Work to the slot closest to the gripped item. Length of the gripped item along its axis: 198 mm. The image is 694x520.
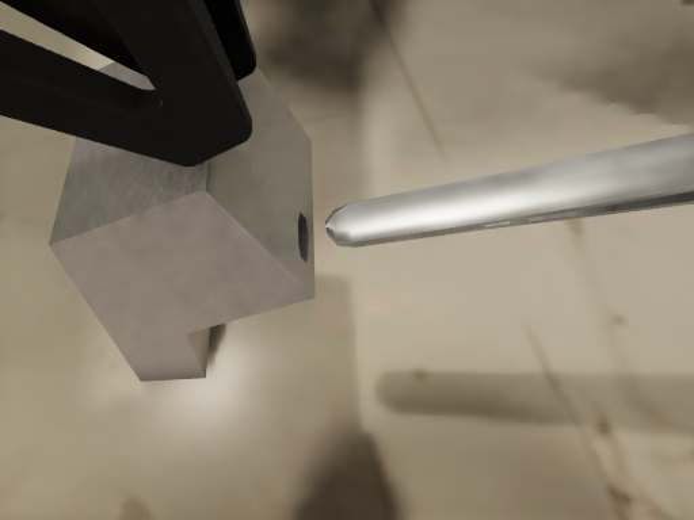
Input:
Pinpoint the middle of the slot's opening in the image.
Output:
(303, 237)
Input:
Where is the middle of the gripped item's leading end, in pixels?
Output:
(327, 229)
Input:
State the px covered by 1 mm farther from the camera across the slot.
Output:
1.7
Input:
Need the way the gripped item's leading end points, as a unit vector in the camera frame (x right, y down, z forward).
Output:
[-0.98, 0.16, 0.15]
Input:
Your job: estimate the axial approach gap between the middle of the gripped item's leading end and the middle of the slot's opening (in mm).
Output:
4.9 mm
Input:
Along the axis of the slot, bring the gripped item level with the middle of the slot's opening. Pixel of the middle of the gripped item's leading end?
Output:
(308, 235)
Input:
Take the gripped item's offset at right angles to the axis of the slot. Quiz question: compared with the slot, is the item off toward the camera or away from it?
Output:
Away from it
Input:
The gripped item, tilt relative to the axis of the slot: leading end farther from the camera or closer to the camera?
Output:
Closer
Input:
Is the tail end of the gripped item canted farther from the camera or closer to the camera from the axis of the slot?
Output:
Farther
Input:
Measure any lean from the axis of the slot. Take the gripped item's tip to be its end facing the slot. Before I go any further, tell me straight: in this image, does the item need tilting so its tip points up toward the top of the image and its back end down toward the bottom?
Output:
No
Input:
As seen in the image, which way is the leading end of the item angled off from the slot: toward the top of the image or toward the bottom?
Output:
top
